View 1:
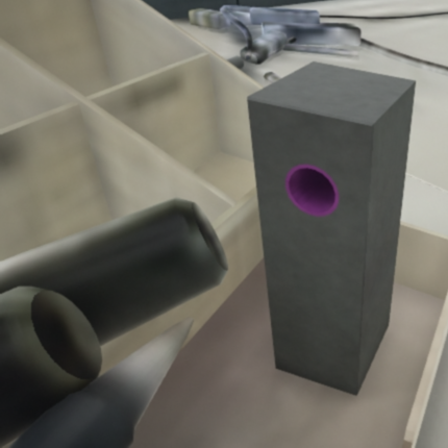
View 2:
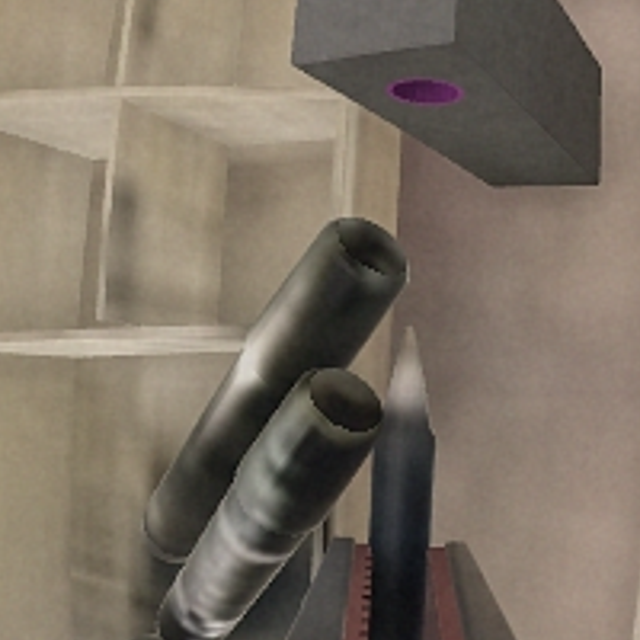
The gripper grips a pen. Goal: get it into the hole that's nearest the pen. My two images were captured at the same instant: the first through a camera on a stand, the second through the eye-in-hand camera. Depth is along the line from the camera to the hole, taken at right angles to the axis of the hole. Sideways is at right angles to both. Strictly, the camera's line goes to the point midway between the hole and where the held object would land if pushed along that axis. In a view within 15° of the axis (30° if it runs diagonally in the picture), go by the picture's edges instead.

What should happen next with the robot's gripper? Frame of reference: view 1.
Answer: Shift the pen 3 mm toward the viewer. Then guide it straight in.
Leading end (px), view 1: [190, 319]
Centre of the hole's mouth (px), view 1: [311, 191]
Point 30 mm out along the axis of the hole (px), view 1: [234, 271]
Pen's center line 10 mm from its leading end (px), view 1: [145, 369]
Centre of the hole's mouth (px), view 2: [425, 92]
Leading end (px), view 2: [410, 325]
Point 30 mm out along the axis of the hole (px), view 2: [415, 263]
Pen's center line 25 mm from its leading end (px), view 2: [403, 472]
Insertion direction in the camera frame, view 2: [0.06, -1.00, -0.03]
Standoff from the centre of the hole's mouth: 40 mm
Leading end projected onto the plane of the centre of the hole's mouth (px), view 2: [423, 97]
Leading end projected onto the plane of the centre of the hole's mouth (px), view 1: [306, 198]
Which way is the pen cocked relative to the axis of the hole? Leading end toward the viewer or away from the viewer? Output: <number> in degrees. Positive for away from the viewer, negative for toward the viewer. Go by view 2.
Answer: -1
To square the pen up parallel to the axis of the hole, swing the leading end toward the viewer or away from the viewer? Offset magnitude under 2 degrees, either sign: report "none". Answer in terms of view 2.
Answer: none
